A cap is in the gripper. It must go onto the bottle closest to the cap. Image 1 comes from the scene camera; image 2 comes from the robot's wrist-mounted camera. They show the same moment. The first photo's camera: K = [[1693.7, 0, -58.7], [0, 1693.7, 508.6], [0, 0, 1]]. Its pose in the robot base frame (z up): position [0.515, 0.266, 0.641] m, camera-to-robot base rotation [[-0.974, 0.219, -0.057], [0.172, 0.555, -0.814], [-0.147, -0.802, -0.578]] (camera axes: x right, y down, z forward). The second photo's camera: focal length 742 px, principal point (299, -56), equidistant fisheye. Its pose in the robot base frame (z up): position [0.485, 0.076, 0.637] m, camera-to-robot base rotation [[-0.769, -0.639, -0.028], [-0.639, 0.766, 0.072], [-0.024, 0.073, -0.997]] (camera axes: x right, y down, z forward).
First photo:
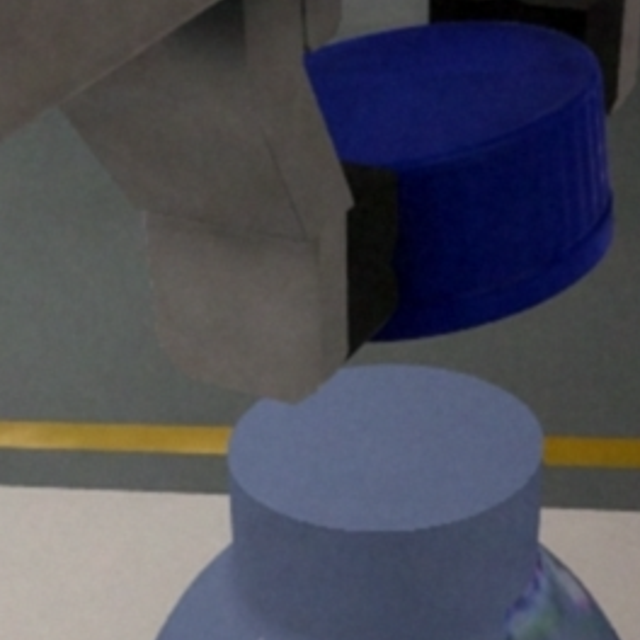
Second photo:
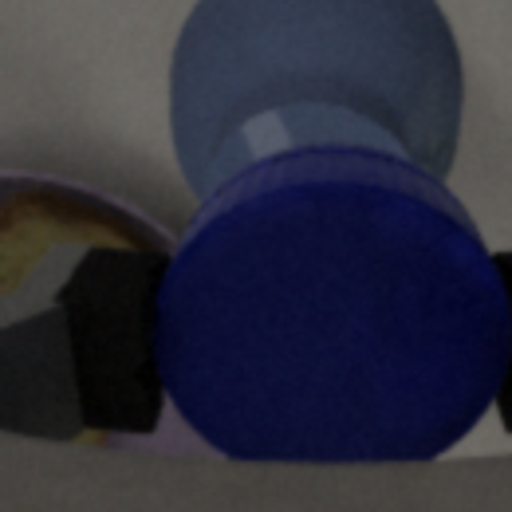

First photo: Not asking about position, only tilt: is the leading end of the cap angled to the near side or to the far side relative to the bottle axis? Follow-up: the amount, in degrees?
near side, 3 deg
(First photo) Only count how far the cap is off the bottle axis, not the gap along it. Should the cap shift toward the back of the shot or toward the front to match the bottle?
Toward the front
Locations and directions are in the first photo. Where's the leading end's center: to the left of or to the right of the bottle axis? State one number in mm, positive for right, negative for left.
3
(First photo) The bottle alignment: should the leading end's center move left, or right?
left
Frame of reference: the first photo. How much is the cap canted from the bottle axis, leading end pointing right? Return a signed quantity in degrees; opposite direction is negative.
7
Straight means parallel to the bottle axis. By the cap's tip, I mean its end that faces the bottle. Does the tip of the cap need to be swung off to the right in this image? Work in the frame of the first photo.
No.
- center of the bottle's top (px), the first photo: (381, 441)
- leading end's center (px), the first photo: (409, 251)
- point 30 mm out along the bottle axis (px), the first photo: (382, 202)
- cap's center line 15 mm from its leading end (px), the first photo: (392, 117)
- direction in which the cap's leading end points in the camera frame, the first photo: [0.25, 0.82, 0.51]
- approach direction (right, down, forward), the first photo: [0.15, 0.80, 0.58]
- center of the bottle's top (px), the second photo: (314, 204)
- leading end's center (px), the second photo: (331, 290)
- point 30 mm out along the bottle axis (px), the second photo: (313, 303)
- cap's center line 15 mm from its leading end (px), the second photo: (331, 342)
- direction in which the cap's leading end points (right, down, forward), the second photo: [0.04, 0.06, 1.00]
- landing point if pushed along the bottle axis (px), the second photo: (329, 215)
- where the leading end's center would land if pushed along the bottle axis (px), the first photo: (406, 435)
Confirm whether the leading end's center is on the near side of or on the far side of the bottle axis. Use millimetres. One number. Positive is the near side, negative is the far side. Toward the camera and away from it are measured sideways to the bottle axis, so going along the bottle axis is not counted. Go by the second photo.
-2
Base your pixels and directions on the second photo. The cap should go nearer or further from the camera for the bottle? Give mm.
Nearer, 2 mm.
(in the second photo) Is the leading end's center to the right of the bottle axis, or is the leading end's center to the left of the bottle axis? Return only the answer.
right
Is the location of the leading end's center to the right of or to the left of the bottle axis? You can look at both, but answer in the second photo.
right
